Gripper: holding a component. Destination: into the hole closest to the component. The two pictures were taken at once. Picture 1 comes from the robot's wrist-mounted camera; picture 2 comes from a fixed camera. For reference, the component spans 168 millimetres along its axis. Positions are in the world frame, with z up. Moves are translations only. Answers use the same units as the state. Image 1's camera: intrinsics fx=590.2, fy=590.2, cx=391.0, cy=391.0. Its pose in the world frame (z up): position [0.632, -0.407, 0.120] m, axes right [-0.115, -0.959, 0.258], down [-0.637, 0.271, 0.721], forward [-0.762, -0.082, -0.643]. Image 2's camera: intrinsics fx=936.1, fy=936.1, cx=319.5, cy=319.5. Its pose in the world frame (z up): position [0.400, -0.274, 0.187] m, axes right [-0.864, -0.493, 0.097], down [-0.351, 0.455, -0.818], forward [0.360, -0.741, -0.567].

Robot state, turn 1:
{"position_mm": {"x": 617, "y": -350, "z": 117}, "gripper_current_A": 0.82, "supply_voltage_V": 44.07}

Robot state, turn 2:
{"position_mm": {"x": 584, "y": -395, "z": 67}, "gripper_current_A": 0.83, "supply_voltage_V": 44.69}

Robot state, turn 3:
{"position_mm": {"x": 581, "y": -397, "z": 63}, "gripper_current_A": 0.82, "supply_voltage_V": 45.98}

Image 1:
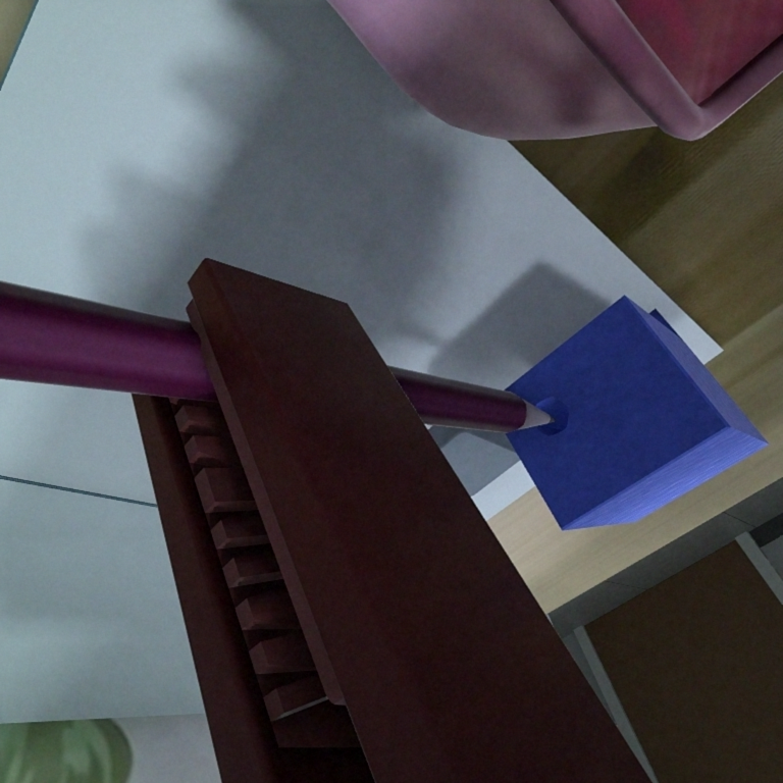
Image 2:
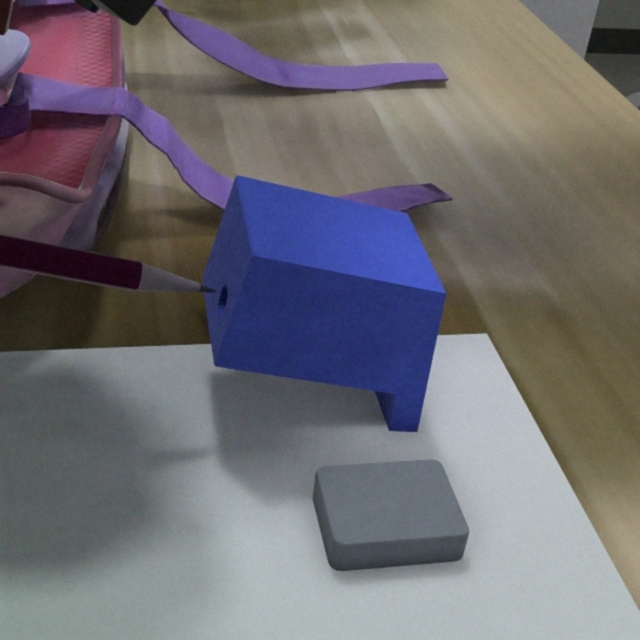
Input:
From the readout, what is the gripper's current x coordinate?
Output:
581 mm

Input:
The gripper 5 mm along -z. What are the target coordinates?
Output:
{"x": 581, "y": -397, "z": 58}

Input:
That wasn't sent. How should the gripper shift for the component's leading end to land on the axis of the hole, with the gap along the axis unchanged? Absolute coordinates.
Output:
{"x": 581, "y": -396, "z": 61}

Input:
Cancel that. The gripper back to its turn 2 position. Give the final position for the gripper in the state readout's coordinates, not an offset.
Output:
{"x": 584, "y": -395, "z": 67}
